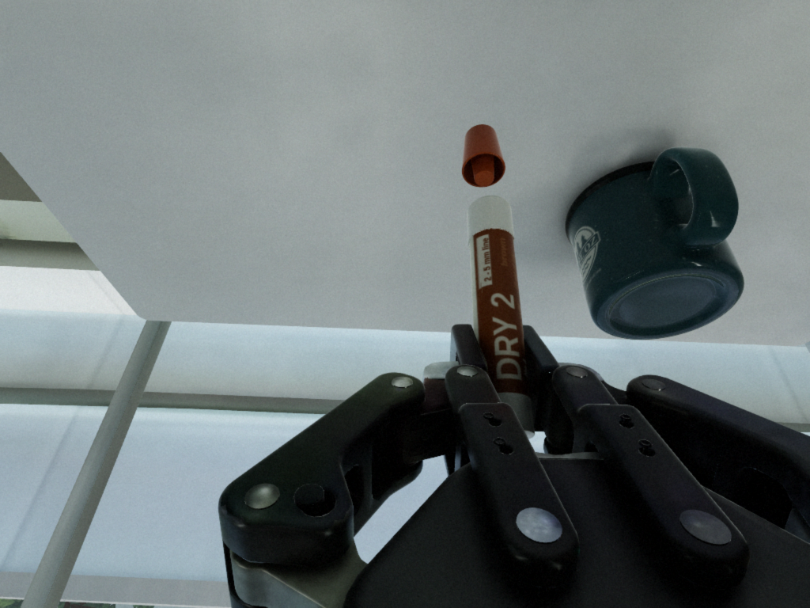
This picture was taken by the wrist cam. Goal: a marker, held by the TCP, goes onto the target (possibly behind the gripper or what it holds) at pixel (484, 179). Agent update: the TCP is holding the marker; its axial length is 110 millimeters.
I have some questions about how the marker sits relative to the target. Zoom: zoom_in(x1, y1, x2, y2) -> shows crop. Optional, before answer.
zoom_in(430, 120, 580, 270)
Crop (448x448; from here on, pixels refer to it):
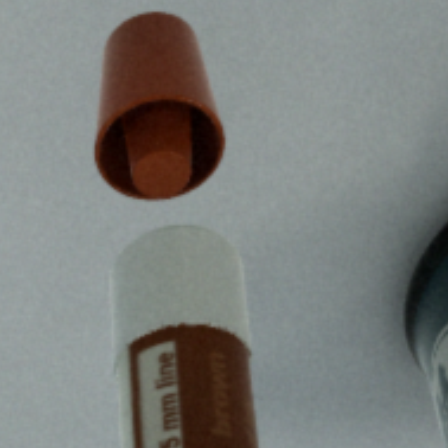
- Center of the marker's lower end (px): [174, 267]
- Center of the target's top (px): [161, 175]
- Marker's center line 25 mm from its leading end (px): [187, 418]
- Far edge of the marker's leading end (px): [178, 309]
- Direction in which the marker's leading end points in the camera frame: [0.03, -0.87, 0.50]
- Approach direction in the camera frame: [0.04, -0.82, 0.57]
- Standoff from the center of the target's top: 18.5 mm
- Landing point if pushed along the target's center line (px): [165, 176]
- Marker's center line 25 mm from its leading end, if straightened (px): [188, 407]
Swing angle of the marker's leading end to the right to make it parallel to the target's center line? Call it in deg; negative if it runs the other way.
-1
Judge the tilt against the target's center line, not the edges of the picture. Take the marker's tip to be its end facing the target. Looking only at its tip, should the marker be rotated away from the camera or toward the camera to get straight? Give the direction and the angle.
Away from the camera, 5°
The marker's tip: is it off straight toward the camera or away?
Toward, by 5°.
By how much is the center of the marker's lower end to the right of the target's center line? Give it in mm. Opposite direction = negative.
0.6
